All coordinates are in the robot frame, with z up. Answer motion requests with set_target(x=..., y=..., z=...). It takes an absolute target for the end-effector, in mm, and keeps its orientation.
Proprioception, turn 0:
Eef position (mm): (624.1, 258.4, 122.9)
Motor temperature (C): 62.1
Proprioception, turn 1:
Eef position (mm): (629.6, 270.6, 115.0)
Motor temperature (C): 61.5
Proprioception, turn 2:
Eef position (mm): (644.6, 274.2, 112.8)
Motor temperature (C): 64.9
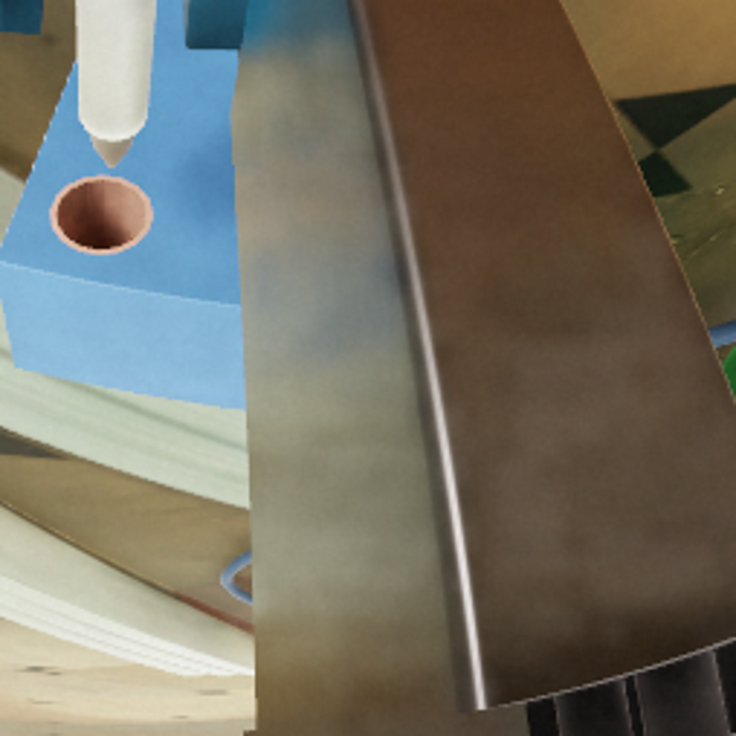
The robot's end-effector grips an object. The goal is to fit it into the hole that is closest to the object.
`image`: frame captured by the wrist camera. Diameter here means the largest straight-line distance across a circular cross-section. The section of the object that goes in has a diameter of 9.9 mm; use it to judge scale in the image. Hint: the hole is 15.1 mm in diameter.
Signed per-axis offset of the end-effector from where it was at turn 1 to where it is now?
(15.0, 3.6, -2.2)

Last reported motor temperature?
64.9 C
